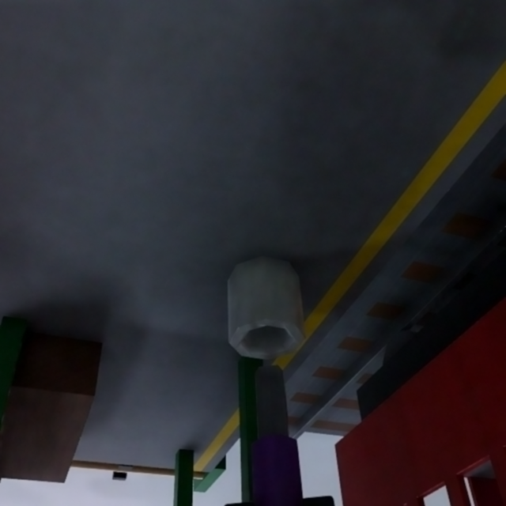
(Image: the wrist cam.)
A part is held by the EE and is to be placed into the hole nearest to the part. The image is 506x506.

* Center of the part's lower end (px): (269, 370)
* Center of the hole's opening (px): (267, 340)
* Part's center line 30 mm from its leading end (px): (276, 467)
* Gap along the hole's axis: 10.7 mm
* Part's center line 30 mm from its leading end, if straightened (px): (276, 473)
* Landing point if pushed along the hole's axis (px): (267, 339)

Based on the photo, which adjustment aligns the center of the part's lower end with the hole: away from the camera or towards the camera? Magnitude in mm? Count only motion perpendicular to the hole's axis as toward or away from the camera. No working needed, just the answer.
Away, 0.7 mm

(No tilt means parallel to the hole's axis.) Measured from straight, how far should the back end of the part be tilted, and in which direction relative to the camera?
7°, away from the camera

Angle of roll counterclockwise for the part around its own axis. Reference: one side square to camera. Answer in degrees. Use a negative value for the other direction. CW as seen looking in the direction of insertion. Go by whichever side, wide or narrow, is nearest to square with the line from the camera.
4
